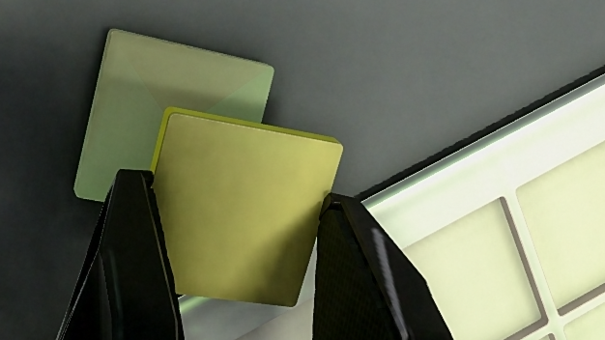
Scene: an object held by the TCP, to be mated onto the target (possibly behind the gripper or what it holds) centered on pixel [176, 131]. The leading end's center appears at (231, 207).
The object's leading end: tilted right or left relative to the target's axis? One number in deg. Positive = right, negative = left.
-1.6
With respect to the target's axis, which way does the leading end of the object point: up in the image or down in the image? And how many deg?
5.2° up
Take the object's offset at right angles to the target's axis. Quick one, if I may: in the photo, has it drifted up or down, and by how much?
Down, 8.6 mm
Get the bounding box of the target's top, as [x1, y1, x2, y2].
[73, 28, 276, 225]
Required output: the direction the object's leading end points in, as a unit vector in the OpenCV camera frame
[-0.30, -0.33, 0.89]
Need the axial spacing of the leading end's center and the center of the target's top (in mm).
15.1
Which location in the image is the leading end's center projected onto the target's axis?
(196, 153)
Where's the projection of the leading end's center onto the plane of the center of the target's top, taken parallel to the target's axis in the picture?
(208, 181)
